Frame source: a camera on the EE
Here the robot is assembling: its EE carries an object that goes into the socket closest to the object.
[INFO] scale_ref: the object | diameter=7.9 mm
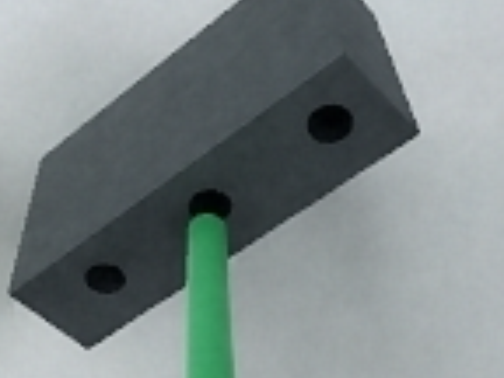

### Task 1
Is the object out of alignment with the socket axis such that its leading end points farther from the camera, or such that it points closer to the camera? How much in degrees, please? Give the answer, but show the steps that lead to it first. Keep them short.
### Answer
If it were straight, the object would be seen about 42° from end-on
It's seen about 30° from end-on
Its back end leans 42 - 30 = 12° closer to the camera, so its leading end points farther from the camera
Answer: 12 deg farther
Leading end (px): (207, 230)
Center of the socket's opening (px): (210, 206)
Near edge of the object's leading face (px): (206, 213)
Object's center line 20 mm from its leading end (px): (208, 284)
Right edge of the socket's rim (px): (232, 206)
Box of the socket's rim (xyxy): [188, 189, 232, 223]
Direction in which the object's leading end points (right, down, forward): [0.02, -0.36, 0.93]
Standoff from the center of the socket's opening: 6.5 mm
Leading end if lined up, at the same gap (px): (210, 227)
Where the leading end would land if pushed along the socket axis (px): (206, 210)
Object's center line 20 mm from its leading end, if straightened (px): (208, 302)
